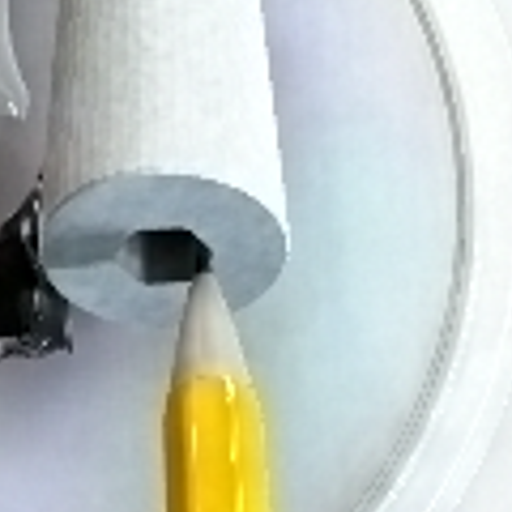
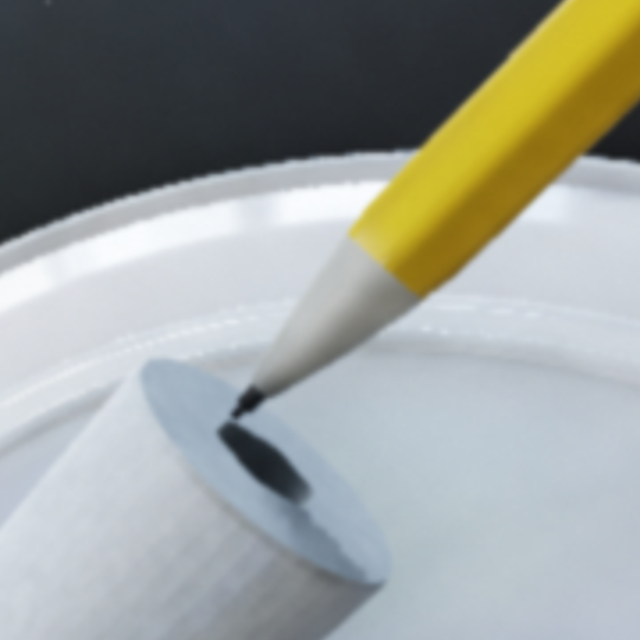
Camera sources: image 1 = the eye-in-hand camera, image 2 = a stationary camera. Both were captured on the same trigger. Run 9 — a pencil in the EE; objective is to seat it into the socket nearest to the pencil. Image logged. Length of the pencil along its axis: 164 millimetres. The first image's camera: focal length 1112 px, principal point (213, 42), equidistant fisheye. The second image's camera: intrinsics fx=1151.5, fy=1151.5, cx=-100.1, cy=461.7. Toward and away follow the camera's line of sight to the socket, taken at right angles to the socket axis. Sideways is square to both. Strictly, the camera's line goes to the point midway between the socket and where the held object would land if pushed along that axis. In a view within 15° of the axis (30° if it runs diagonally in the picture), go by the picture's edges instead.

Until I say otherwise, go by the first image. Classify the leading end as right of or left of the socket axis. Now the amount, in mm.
Right, 3.2 mm
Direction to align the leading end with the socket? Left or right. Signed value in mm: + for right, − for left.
-3.2
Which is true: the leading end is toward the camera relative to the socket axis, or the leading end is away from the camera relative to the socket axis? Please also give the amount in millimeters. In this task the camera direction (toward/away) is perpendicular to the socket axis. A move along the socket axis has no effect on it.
Toward, 1.7 mm
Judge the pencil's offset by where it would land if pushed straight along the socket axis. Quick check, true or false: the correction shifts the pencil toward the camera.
False
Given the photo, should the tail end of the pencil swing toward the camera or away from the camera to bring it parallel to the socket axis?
Toward
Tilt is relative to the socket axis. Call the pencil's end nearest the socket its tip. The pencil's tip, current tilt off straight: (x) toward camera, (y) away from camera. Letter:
x
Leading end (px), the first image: (201, 251)
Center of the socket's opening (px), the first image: (163, 257)
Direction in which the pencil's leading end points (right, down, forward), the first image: [-0.06, -0.72, 0.69]
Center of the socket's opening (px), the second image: (266, 463)
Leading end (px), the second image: (233, 417)
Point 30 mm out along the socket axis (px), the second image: (636, 78)
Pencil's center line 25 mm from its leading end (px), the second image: (536, 116)
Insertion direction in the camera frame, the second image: [-0.53, 0.70, 0.48]
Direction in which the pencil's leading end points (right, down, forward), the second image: [-0.59, 0.69, 0.41]
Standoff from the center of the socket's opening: 0.9 mm
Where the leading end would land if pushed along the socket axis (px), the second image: (225, 426)
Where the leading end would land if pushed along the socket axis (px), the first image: (201, 242)
